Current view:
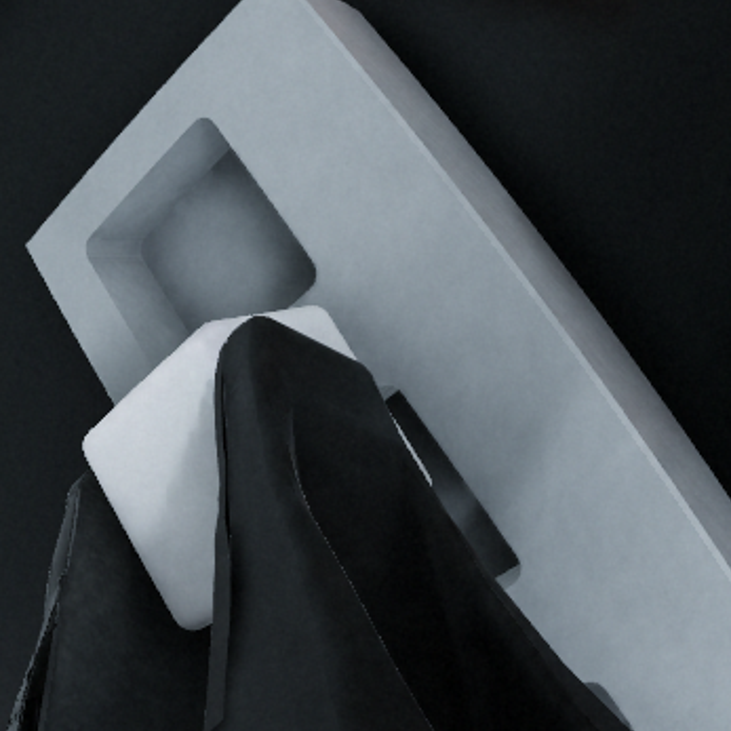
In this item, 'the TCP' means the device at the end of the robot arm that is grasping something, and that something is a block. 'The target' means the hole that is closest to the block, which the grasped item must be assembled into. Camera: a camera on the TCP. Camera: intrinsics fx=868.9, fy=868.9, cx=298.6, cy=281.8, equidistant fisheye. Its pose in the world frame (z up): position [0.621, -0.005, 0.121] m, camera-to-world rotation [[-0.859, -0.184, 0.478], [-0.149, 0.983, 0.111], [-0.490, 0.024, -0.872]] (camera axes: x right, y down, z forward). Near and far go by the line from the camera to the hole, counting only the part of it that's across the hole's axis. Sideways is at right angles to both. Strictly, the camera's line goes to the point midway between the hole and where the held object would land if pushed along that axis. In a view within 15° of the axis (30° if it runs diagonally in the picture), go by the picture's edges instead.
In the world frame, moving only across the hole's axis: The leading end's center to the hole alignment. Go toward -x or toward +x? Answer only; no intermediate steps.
-x
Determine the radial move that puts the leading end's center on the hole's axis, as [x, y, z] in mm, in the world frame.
[-9.8, 14.2, 0.0]
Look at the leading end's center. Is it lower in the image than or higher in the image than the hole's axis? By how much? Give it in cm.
1.71 cm higher
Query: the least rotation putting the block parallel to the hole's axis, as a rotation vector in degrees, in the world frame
[3, -5, 0]
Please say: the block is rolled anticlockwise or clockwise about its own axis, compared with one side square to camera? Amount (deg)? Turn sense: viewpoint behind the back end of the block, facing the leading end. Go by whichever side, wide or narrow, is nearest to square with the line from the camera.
12 deg anticlockwise
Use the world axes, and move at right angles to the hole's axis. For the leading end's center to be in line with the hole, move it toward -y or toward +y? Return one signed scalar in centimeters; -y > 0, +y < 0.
-1.42
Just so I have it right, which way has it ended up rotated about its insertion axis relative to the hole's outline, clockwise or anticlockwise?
Clockwise
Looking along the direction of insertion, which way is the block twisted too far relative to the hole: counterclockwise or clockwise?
clockwise
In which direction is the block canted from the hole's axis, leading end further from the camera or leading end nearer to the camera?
Nearer
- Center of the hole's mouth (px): (371,536)
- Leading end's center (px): (309,446)
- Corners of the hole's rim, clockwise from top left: (233,498), (392,376), (529,574), (349,676)
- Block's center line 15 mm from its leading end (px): (248,469)
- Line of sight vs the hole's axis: 30 deg
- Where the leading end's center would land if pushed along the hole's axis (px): (332,438)
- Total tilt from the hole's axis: 6 deg
